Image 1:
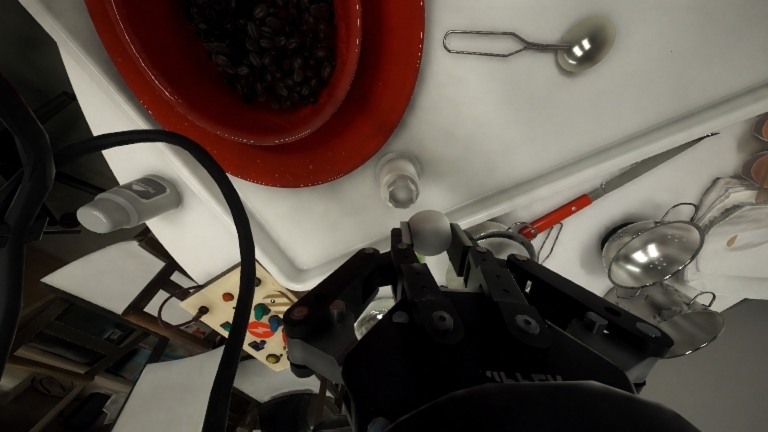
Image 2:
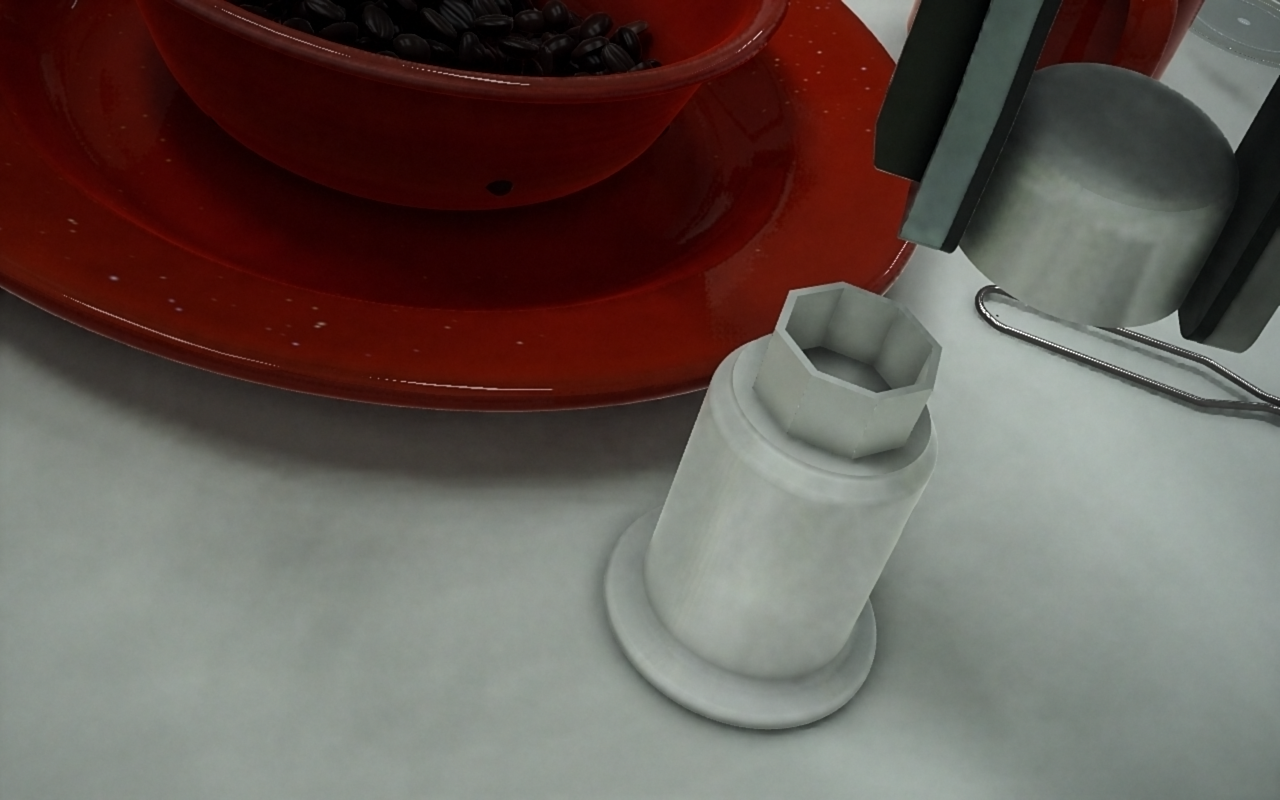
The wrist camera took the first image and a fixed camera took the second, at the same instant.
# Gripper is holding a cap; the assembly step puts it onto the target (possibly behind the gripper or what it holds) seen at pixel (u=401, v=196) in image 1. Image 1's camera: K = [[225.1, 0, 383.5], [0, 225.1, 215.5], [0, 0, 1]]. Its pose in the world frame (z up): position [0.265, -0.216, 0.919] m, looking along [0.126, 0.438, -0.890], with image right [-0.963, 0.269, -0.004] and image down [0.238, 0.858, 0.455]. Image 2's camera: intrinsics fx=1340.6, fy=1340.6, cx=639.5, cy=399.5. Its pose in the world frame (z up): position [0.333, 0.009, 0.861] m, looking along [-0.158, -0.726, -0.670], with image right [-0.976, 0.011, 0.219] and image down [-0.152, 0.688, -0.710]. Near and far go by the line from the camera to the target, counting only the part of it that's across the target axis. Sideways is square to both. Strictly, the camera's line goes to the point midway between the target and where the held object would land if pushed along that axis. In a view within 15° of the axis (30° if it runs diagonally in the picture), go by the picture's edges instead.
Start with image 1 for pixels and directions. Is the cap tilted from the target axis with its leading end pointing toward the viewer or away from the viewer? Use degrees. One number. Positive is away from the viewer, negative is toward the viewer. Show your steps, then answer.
Leading end at [427, 228]
10 mm back along its center line: [429, 236]
If it were straight, that would be at [430, 235]
The difference has a component of 1.3 px away from the viewer
At about 1.19 px/mm, that's 1.3 / 1.19 = 1.1 mm
Its tail end leans asin(1.1 / 10) = 6° that way, so its leading end points toward the viewer
=> -6
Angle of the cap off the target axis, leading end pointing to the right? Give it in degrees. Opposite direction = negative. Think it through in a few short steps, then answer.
Leading end at [427, 228]
10 mm back along its center line: [429, 236]
If it were straight, that would be at [430, 235]
The difference has a component of 0.9 px to the left
At about 1.44 px/mm, that's 0.9 / 1.44 = 0.6 mm
Its tail end leans asin(0.6 / 10) = 3° that way, so its leading end points to the right
=> 3
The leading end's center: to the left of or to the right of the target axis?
right
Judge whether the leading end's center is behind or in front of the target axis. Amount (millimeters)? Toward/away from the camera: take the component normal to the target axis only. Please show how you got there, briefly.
Image 1: leading end at [427, 228], target at [401, 196]
Image 2: leading end at [1069, 233], target at [859, 338]
Let g be the gap along the axis, d the offset away from image 1's camera, and s the offset to the right in image 1
s ≈ 13.6 mm
In image 1 it looks 26.1 mm out along the axis: 0.38 g + 0.92 d - 0.08 s = 26.1
In image 2 it looks 22.2 mm out along the axis: 0.81 g - 0.54 d + 0.23 s = 22.2
Solving: g = 33.9 mm, d = 15.5 mm
=> behind, 15.5 mm
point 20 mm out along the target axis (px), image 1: [403, 206]
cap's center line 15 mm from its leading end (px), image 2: [1121, 139]
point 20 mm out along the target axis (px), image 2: [907, 231]
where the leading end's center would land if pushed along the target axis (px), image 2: [966, 423]
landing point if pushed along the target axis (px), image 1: [421, 208]
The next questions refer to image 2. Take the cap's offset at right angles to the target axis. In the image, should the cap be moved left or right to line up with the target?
Left
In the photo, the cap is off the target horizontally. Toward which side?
The right side
